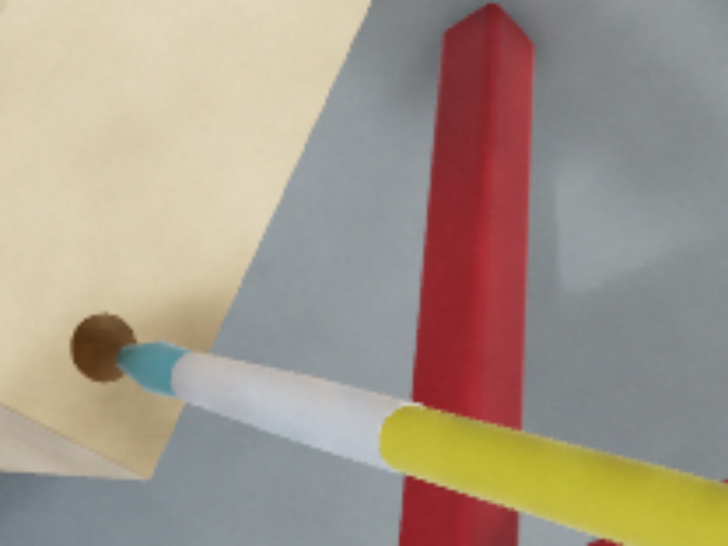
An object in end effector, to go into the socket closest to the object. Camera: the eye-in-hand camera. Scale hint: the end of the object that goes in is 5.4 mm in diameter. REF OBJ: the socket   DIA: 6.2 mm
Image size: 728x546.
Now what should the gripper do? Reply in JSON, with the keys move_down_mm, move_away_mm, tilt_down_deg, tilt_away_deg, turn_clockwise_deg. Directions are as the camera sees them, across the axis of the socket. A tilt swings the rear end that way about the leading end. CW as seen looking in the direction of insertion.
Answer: {"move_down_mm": -0.9, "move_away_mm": -1.3, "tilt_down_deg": -9, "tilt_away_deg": -4, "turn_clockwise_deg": 0}

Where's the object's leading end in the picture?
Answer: [125, 357]

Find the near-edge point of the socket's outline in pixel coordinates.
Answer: [70, 348]

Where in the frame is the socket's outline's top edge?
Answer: [102, 312]

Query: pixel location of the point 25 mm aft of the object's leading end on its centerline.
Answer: [274, 400]

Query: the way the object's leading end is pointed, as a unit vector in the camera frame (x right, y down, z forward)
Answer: [-0.66, -0.13, 0.74]

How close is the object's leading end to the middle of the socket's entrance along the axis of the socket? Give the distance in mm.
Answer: 1.6 mm

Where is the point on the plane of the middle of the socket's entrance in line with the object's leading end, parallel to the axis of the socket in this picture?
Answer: [118, 358]

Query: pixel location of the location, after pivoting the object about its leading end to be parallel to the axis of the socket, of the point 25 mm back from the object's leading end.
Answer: [254, 353]

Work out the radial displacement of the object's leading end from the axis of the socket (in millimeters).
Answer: 1.6
